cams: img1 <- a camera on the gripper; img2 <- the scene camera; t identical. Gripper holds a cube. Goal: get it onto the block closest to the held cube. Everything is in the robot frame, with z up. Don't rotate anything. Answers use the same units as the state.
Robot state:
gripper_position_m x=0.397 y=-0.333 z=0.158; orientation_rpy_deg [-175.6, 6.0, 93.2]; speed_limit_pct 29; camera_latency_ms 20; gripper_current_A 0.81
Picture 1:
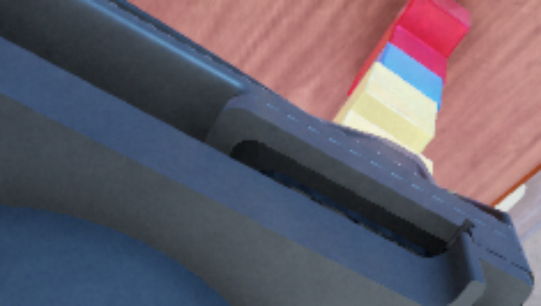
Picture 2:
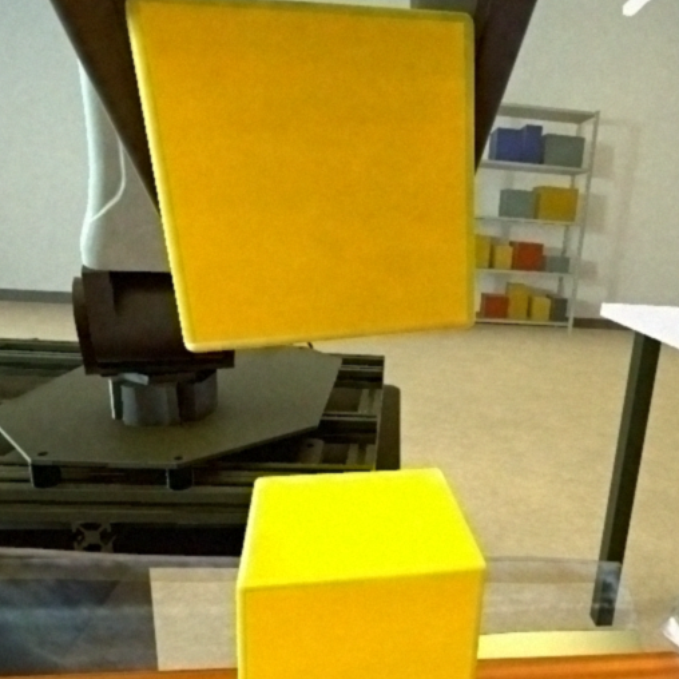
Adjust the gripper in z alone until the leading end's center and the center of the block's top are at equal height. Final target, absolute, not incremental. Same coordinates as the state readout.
x=0.397 y=-0.333 z=0.129
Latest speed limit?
29%
